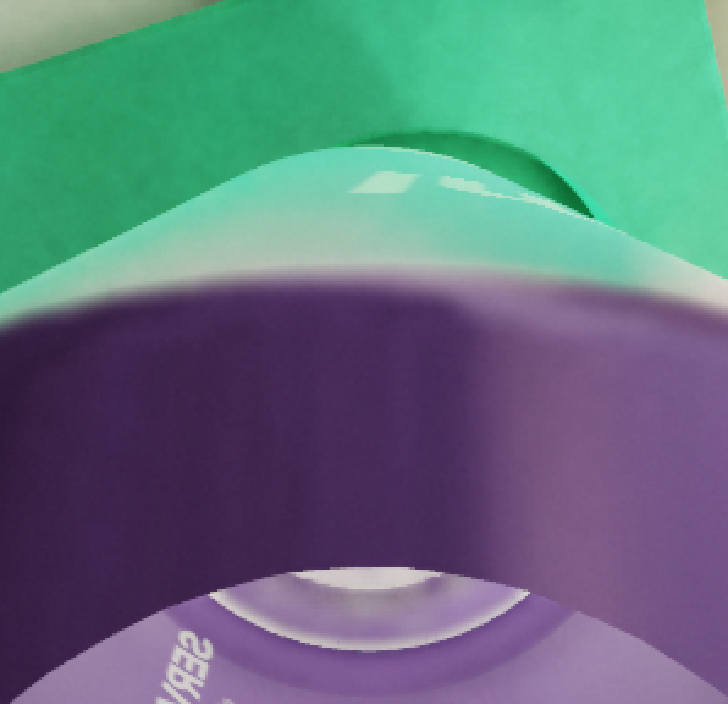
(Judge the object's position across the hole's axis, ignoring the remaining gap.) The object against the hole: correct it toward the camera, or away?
away
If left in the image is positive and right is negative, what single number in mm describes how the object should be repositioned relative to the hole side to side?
-8.0 mm
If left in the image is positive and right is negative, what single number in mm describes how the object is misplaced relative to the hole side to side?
+8.0 mm
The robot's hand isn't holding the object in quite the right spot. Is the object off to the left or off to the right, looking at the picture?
It's off to the left.
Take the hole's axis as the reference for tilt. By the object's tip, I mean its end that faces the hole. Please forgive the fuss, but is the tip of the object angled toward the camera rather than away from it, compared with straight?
No
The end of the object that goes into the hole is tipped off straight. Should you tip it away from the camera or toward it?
toward
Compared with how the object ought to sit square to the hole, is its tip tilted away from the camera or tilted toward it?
Away from the camera
